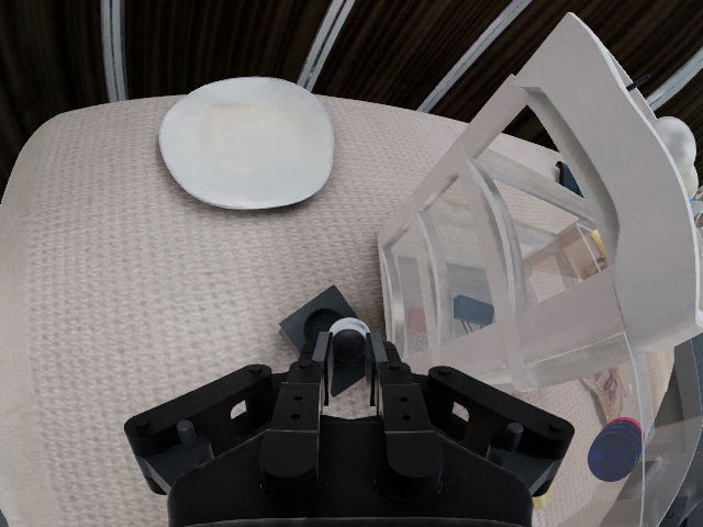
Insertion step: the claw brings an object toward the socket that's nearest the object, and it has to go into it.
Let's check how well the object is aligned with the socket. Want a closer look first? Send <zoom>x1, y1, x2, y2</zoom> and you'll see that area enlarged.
<zoom>280, 270, 450, 440</zoom>
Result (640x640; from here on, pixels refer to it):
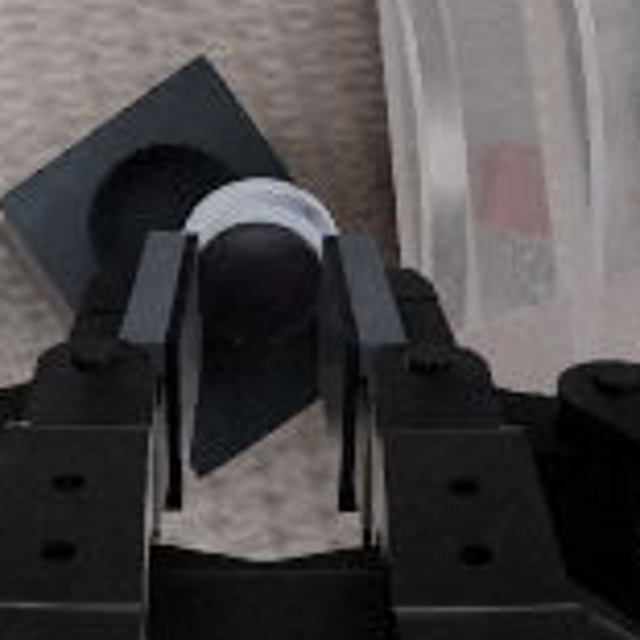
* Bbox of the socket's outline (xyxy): [87, 144, 254, 308]
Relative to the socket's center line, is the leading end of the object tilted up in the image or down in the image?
Up
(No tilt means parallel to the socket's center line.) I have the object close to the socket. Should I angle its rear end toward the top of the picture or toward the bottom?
Top
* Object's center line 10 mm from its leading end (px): (260, 281)
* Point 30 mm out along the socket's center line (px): (155, 251)
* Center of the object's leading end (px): (260, 248)
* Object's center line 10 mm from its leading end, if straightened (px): (261, 257)
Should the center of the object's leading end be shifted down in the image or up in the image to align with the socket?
Up
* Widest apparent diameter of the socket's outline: 167 px
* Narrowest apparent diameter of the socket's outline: 164 px
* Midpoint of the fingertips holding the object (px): (260, 319)
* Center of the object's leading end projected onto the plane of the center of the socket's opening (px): (259, 240)
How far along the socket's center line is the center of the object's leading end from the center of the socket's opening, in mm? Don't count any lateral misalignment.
Unclear when looking along the axis: probably 0 to 17 mm. A side view would settle it.
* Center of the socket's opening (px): (170, 227)
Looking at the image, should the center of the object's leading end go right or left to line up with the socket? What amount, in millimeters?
Left, 13.7 mm
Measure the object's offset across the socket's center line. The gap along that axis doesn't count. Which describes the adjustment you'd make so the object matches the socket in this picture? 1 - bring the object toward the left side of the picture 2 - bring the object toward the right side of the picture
1
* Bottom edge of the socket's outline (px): (170, 309)
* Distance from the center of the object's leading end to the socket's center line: 13.8 mm
